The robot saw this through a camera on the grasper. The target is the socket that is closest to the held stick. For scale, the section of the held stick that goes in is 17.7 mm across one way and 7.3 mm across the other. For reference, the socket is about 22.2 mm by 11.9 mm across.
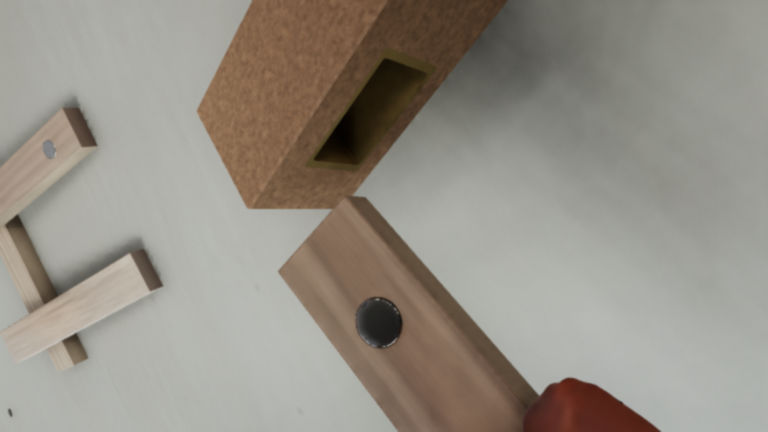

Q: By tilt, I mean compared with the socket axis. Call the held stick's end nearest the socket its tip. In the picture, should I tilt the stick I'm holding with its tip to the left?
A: No
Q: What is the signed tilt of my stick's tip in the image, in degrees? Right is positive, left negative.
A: -7°
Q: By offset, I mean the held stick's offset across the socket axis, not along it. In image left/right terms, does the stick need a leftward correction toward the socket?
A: No
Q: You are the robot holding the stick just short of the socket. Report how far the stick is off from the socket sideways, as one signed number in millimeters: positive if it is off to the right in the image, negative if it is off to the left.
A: -17.7 mm
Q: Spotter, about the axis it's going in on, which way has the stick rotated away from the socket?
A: Clockwise
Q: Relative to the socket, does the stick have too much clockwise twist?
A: Yes.
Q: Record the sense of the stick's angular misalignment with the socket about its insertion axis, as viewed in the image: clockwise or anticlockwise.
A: clockwise
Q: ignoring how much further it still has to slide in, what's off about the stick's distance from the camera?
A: it's too far
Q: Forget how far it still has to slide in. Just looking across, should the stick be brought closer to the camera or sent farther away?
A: closer
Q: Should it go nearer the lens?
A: Yes
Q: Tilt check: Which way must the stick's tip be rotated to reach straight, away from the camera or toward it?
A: The tip must be rotated 8° away from the camera.
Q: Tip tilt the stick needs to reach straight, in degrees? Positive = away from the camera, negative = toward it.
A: +8°
